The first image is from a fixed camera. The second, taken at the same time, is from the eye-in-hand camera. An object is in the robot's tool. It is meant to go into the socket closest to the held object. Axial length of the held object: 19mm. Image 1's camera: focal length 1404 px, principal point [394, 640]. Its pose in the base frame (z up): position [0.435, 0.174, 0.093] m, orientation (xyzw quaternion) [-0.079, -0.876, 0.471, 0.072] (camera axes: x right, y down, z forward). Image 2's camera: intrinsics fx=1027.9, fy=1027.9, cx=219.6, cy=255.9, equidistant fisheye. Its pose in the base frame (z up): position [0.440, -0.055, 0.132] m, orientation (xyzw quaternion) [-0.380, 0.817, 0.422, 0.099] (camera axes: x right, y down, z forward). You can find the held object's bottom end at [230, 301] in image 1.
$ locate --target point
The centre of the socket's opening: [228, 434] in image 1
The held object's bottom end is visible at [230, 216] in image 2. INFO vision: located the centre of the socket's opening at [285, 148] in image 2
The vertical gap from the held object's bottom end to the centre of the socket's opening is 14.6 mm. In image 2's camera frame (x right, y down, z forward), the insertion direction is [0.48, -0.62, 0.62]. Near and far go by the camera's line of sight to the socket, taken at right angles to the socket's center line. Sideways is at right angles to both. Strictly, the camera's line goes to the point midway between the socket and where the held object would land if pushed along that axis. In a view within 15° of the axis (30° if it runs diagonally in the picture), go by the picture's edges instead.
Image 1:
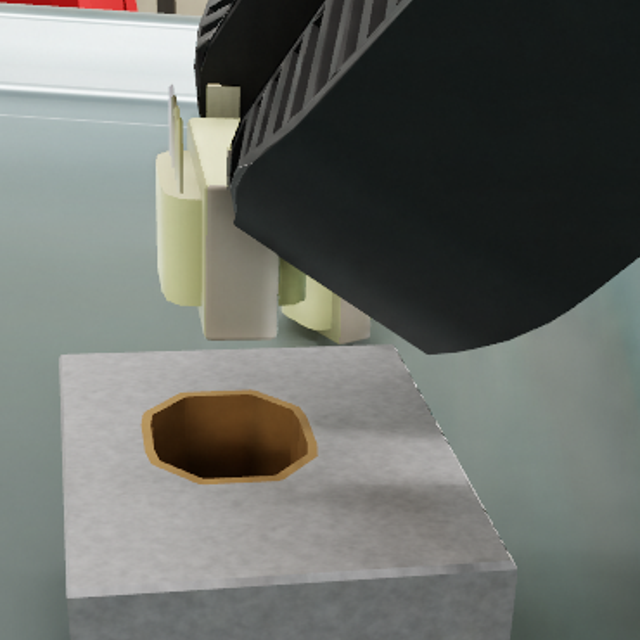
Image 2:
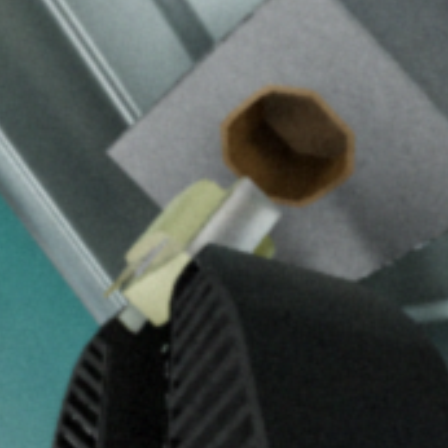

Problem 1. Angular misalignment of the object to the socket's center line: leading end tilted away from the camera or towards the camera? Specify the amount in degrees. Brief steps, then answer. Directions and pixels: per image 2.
Leading end at [230, 216]
10 mm back along its center line: [188, 267]
If it were straight, that would be at [191, 264]
The difference has a component of 4.3 px away from the camera
At about 4.89 px/mm, that's 4.3 / 4.89 = 0.9 mm
Its back end leans asin(0.9 / 10) = 5° that way, so its leading end points towards the camera
Answer: Towards, 5°
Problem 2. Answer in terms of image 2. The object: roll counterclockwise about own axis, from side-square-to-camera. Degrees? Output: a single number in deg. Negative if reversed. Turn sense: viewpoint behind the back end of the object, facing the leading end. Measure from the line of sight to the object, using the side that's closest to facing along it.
-11
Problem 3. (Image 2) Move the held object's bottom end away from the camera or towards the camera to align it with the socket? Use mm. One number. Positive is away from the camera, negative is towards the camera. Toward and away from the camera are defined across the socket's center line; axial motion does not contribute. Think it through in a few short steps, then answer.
Image 2: leading end at [230, 216], socket at [285, 148]
Image 1: leading end at [230, 301], socket at [228, 434]
Let g be the gap along the axis, d the offset away from image 2's camera, and s the offset to the right in image 2
s ≈ -0.1 mm
In image 2 it looks 11.3 mm out along the axis: 0.7 g + 0.71 d = 11.3
In image 1 it looks 12.6 mm out along the axis: 0.91 g - 0.41 d + 0.12 s = 12.6
Solving: g = 14.6 mm, d = 1.6 mm
Answer: -1.6
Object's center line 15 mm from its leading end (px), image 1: [233, 144]
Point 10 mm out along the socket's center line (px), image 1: [227, 340]
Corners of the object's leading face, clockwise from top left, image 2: [180, 220], [247, 173], [285, 211], [214, 254]
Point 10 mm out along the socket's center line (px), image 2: [251, 189]
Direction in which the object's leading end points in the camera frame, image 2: [0.51, -0.66, 0.55]
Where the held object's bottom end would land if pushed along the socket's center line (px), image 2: [280, 154]
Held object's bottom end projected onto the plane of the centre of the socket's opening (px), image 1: [232, 440]
